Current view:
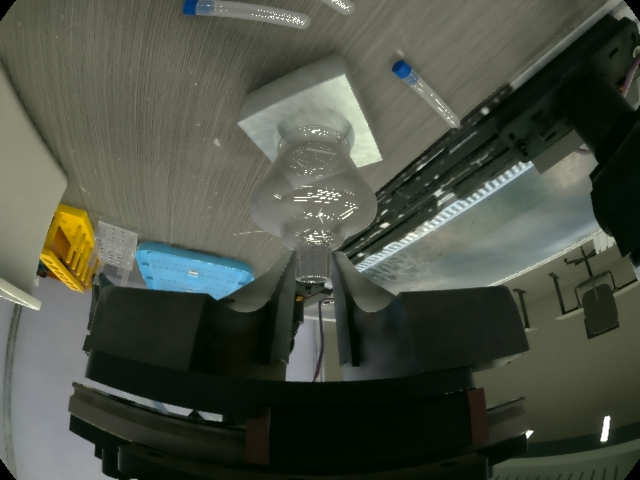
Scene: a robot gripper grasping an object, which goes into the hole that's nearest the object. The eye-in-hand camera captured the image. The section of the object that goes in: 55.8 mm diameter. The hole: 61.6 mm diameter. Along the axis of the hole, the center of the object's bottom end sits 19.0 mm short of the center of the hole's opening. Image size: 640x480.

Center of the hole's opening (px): (314, 140)
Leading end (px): (313, 148)
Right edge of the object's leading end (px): (349, 149)
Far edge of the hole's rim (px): (314, 167)
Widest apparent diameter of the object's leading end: 72 px
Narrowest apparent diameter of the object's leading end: 44 px
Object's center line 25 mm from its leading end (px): (313, 178)
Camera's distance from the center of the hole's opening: 20.7 cm
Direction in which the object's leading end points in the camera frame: [0.00, -0.95, 0.32]
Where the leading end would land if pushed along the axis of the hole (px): (313, 131)
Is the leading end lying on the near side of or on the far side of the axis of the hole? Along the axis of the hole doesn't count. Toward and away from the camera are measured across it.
Near side
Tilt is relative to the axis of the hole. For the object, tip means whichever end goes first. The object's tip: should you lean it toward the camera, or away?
away
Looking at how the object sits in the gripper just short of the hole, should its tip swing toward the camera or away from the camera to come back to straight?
Its tip should swing 10° away from the camera.
